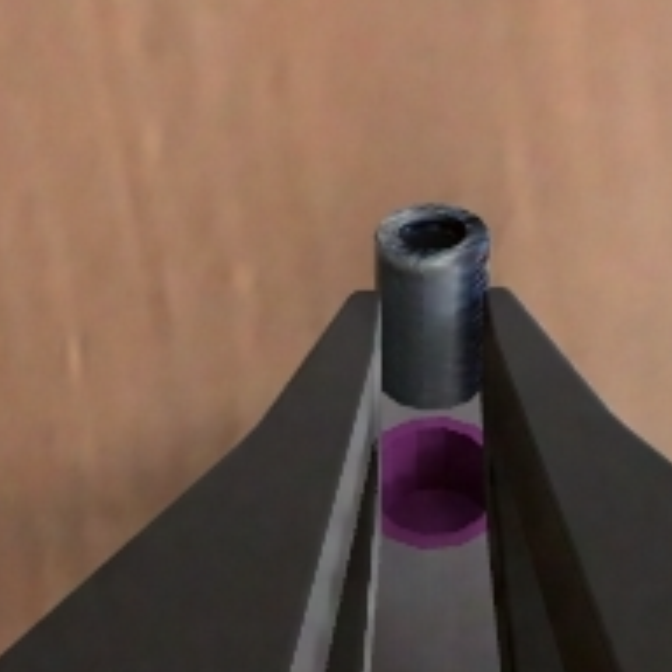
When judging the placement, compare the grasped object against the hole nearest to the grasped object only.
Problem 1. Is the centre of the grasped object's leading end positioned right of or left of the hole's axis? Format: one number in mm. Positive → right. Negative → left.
-0.3
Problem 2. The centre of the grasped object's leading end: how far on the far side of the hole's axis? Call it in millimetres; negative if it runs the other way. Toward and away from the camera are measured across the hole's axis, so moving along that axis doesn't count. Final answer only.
-3.8
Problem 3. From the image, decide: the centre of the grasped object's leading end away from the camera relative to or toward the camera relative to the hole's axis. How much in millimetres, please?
toward, 3.8 mm
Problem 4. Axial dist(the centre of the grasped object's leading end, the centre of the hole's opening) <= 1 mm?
no
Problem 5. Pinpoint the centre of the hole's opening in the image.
(434, 478)
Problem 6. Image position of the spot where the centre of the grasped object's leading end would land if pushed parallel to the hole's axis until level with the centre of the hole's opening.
(431, 504)
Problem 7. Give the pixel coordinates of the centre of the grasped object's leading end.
(431, 374)
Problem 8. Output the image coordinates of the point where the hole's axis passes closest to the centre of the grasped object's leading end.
(435, 350)
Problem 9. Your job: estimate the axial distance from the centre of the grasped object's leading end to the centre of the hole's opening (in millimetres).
20.4 mm
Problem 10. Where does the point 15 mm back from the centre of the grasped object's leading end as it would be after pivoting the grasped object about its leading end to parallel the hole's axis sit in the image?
(432, 267)
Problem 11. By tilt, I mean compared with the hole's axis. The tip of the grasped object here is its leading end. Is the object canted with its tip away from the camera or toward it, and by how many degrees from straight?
Tip toward the camera, 5°
